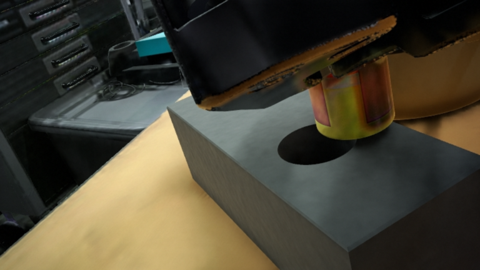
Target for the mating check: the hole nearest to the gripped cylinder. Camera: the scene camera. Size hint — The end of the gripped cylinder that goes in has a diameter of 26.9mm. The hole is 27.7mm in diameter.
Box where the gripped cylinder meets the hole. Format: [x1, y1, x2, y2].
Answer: [220, 0, 480, 260]
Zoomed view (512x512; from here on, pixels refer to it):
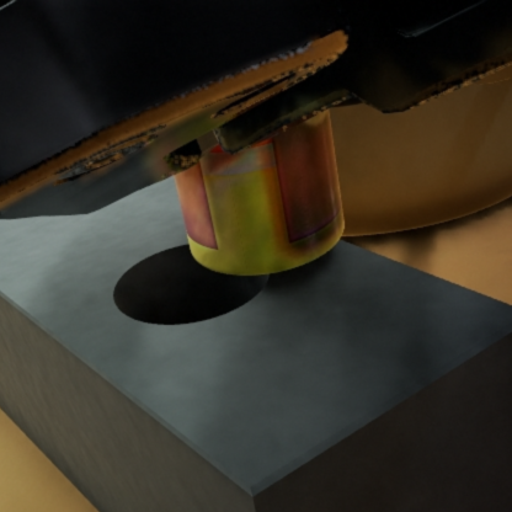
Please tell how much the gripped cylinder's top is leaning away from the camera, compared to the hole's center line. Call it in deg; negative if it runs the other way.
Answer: 0.5
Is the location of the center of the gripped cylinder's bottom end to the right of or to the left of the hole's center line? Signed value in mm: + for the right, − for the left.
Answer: 14
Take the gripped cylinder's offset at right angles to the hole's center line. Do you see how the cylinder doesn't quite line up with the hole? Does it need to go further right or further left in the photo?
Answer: It needs to go further left.
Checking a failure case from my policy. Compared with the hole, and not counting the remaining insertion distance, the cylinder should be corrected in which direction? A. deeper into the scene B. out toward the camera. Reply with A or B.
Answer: B
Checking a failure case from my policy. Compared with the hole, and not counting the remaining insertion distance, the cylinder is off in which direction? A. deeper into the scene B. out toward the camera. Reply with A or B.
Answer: A
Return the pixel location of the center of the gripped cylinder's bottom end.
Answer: [266, 238]
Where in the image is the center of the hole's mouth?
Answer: [189, 280]
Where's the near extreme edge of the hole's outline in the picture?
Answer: [194, 322]
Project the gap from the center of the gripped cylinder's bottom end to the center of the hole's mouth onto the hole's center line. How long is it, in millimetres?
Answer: 3 mm
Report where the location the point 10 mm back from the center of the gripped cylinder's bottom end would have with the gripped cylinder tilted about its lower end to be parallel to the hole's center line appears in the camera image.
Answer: [258, 188]
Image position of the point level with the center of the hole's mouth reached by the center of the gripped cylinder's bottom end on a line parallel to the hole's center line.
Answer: [268, 250]
